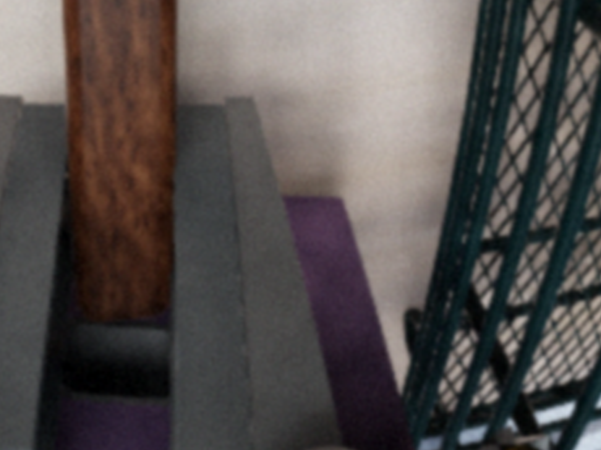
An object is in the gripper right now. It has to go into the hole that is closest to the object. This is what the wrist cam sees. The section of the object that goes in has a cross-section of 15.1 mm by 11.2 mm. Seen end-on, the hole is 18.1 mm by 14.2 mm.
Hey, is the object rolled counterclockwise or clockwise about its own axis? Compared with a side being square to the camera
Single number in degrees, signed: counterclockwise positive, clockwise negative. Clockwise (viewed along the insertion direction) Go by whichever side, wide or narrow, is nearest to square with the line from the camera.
+5.0

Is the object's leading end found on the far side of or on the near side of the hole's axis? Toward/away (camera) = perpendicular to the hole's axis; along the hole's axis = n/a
far side

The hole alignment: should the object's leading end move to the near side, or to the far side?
near side

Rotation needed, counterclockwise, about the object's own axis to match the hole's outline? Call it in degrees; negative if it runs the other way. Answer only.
-7.5

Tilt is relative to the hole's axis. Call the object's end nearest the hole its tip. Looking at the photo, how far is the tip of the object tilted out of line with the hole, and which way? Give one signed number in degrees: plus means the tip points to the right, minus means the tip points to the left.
5.2°

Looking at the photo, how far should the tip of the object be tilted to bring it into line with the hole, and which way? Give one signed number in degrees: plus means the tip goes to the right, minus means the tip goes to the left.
-5.2°

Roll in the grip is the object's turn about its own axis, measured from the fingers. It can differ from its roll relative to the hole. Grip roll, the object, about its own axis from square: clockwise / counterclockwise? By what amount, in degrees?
7.4° counterclockwise

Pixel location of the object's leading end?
(122, 305)

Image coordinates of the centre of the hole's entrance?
(121, 360)

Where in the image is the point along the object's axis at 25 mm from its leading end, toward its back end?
(121, 178)

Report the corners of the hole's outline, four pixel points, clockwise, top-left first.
(65, 322), (181, 331), (183, 400), (55, 390)

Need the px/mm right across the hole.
6.8

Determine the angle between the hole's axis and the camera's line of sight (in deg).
42.2

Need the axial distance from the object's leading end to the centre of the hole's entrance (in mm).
1.1

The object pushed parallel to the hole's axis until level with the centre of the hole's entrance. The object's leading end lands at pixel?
(122, 310)

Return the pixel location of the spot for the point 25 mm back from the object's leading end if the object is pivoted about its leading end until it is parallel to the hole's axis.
(137, 178)

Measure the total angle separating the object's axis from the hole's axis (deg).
5.3
